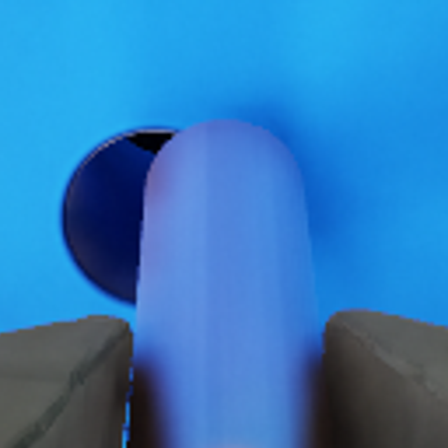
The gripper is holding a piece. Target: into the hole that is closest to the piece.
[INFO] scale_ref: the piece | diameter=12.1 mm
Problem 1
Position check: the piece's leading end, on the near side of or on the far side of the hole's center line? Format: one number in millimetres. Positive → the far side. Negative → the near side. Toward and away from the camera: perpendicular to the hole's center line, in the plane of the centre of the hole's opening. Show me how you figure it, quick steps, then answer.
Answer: Leading end at (224, 191), hole at (155, 219)
Gap along the axis ≈ 1.8 mm
Pushed straight in, it lands at (224, 185)
Its miss has a component of 40.3 px to the near side
Scale that way ≈ 12.34 px/mm
Offset = 40.3 / 12.34 = 3.3 mm
=> -3.3
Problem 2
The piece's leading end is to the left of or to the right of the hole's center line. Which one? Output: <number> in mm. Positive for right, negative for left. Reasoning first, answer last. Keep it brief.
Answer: Leading end at (224, 191), hole at (155, 219)
Gap along the axis ≈ 1.8 mm
Pushed straight in, it lands at (224, 185)
Its miss has a component of 66.1 px right
Scale that way ≈ 12.88 px/mm
Offset = 66.1 / 12.88 = 5.1 mm
=> 5.1
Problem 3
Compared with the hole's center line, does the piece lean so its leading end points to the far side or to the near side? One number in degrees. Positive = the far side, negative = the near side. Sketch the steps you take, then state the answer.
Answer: If it were straight, the piece would be seen about 16° from end-on
It's seen about 21° from end-on
Its tail end leans 21 - 16 = 5° to the far side, so its leading end points to the near side
=> -5
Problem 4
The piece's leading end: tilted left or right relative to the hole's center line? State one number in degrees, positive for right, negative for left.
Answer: -1
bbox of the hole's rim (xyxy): [66, 133, 244, 304]
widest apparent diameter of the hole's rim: 178 px
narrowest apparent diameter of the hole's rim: 170 px
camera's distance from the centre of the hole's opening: 16.3 cm
